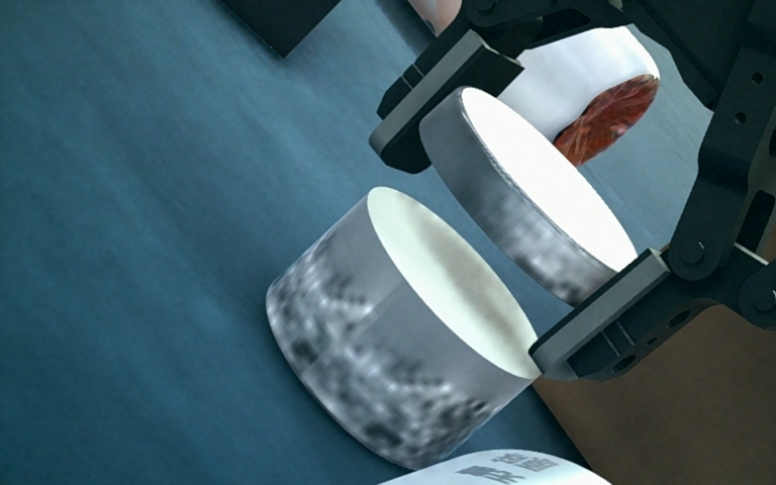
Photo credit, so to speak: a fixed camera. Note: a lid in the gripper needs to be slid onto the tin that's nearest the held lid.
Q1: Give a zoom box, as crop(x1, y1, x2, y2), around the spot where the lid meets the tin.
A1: crop(200, 5, 680, 485)
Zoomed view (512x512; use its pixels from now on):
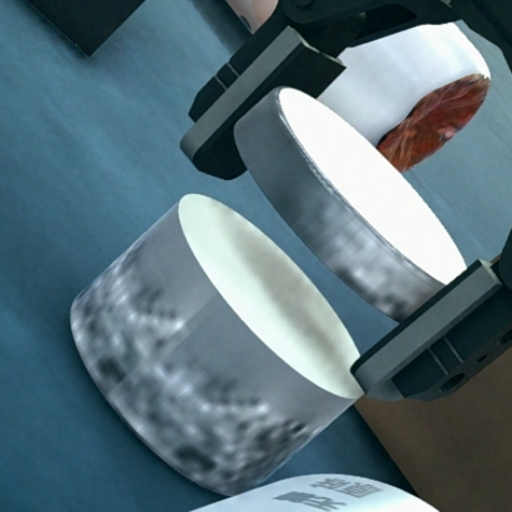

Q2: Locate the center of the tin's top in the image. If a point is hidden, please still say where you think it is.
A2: (274, 294)

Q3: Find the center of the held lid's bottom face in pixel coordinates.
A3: (334, 224)

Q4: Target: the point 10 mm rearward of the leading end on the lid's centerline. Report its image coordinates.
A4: (367, 193)

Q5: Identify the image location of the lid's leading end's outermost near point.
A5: (307, 248)

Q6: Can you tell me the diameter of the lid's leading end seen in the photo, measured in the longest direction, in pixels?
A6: 282 px

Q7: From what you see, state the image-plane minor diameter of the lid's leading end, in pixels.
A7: 67 px

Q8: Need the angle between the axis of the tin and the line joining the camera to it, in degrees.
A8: 73°

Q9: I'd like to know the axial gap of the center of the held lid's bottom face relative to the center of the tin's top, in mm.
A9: 19 mm

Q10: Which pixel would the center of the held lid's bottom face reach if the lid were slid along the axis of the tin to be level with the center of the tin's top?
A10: (271, 281)

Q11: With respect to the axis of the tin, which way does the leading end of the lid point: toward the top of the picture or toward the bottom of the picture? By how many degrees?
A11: down, 1°

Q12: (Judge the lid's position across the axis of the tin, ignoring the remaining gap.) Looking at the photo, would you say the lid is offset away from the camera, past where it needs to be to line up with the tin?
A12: Yes

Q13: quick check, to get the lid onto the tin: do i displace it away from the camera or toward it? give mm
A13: toward the camera, 5 mm

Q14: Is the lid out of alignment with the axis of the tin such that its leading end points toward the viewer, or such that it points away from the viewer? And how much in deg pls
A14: 0°
